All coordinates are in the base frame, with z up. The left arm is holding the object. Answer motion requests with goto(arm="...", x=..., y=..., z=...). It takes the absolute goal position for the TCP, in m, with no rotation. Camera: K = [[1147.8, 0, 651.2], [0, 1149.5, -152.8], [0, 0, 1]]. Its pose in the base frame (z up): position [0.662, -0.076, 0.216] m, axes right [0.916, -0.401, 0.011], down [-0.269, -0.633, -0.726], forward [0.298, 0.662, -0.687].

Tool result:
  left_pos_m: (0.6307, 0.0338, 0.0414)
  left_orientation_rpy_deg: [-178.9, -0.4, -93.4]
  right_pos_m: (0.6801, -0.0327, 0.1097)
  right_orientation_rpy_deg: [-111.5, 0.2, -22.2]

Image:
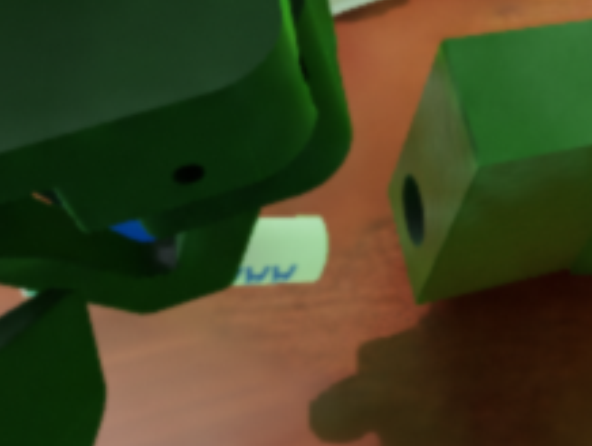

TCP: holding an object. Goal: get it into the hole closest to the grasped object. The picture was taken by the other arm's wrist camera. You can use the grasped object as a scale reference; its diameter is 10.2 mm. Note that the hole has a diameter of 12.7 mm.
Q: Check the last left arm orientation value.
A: [-178.9, -0.4, -93.4]

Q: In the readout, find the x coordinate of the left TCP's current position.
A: 0.6307 m
